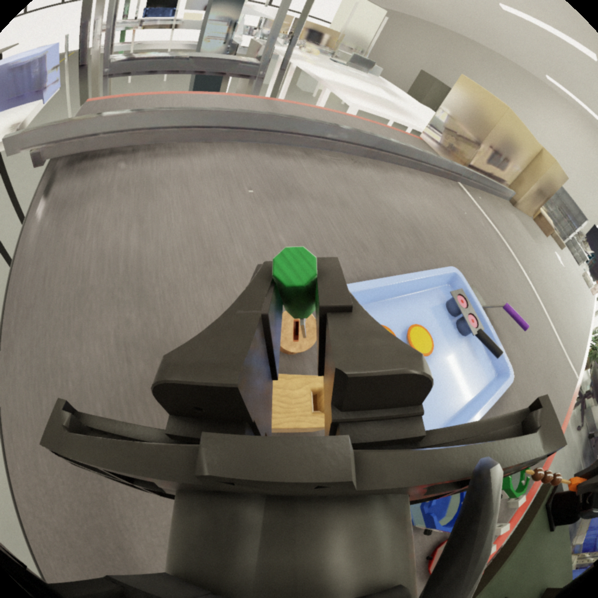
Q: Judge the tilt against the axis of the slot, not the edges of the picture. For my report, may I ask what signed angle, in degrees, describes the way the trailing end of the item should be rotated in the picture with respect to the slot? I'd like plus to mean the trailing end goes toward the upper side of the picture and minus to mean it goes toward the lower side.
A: -15°
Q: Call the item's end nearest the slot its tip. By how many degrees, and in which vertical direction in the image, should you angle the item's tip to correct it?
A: 15° up
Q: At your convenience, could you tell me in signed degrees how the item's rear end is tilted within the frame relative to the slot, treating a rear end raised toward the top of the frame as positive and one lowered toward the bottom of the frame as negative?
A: +15°
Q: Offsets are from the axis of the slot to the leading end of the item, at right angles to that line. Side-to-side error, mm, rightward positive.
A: 7.8 mm
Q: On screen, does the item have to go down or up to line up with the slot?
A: Down
